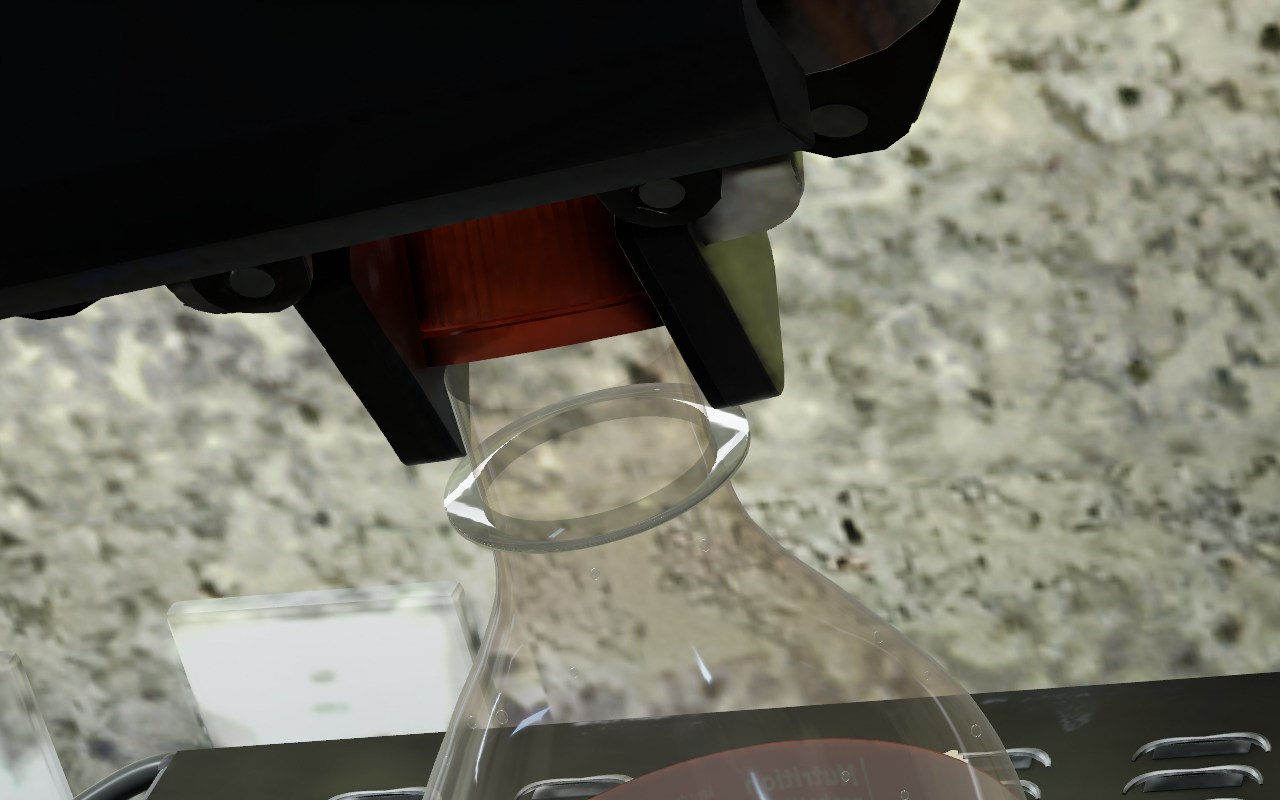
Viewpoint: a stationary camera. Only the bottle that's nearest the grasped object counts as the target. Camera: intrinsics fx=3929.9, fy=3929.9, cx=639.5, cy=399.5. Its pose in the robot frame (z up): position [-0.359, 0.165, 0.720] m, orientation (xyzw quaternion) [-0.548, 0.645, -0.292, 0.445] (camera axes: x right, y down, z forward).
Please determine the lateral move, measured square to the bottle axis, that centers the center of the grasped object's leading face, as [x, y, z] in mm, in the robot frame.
[-0.5, 0.6, 0.0]

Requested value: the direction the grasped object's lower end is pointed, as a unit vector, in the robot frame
[-0.39, 0.05, -0.92]

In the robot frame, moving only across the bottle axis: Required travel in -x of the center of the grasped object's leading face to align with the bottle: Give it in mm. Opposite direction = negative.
0.5

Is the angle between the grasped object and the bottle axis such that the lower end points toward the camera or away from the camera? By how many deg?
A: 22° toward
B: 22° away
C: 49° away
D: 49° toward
A

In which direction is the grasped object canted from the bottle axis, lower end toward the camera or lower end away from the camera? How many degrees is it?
toward, 22°

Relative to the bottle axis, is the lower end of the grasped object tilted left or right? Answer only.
left

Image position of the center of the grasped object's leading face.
[565, 339]

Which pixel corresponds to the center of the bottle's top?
[593, 457]

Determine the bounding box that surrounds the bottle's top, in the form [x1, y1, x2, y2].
[442, 379, 747, 540]

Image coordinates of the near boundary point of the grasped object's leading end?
[573, 344]

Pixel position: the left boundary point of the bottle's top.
[442, 503]

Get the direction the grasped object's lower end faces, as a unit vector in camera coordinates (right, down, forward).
[0.18, 0.98, 0.06]

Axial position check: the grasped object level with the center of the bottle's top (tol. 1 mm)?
no

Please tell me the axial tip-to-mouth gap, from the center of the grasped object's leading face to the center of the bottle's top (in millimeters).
13.6 mm

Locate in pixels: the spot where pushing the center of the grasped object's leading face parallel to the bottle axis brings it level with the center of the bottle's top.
[599, 453]
